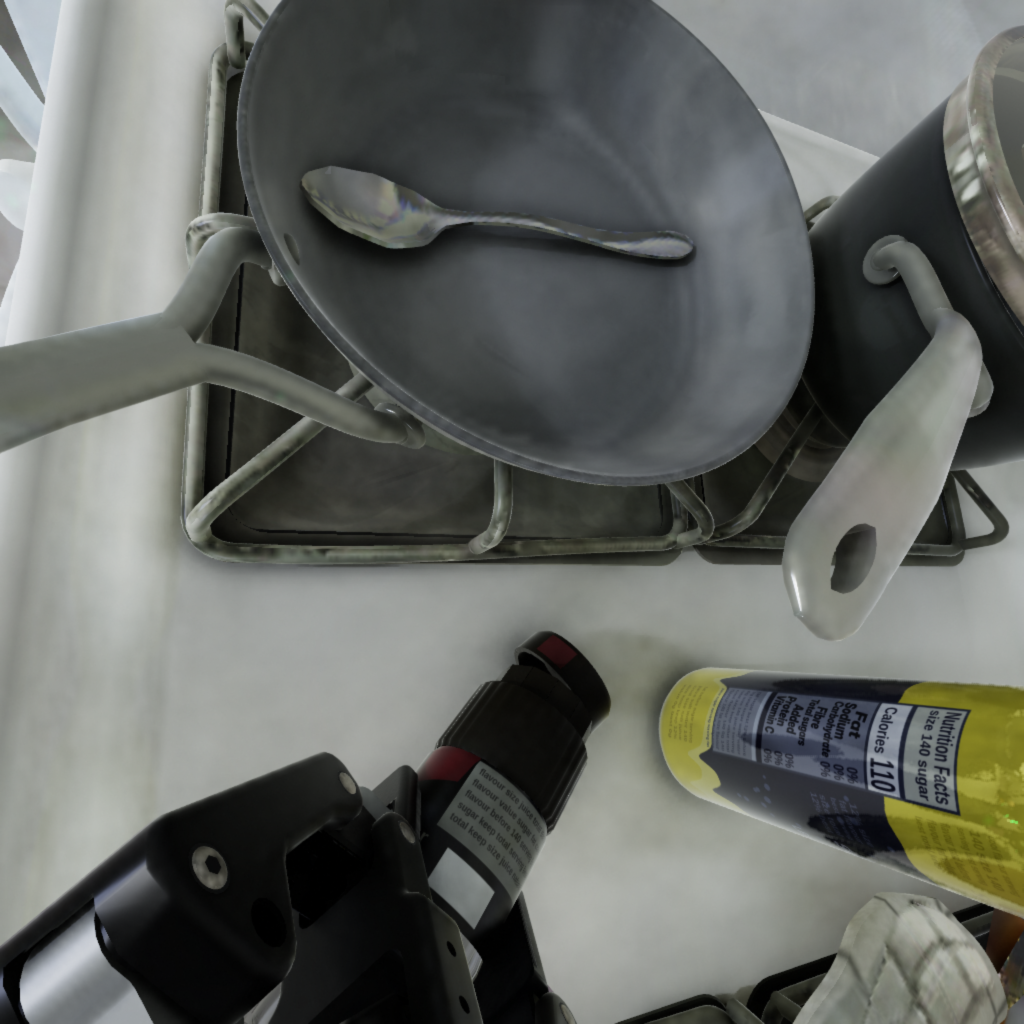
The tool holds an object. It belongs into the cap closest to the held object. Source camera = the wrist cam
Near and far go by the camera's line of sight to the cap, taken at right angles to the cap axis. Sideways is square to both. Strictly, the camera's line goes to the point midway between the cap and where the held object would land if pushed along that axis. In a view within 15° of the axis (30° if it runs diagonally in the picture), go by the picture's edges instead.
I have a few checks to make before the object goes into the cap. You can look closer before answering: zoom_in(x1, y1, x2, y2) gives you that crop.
zoom_in(340, 480, 780, 920)
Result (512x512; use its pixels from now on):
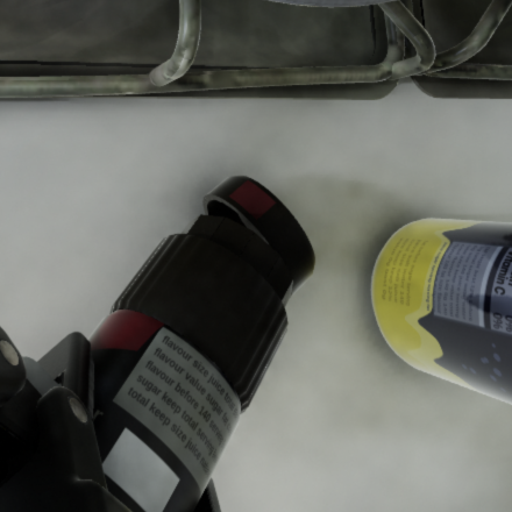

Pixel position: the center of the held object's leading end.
(238, 258)

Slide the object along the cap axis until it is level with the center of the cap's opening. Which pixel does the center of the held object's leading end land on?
(262, 236)

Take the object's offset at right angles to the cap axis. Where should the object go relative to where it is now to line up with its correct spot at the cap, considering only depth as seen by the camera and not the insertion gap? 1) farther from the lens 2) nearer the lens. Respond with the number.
1

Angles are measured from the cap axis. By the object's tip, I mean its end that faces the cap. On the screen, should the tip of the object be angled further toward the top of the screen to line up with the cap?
No

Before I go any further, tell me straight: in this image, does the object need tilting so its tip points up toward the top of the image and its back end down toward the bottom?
No

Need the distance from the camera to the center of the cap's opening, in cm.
22.4 cm

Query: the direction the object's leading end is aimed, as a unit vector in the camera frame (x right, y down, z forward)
[0.52, -0.55, 0.65]

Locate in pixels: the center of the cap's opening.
(245, 246)

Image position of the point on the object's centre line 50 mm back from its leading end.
(138, 417)

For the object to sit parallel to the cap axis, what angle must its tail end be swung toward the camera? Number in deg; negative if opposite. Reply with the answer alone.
-13

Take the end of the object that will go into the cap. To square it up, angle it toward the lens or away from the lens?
Toward the lens
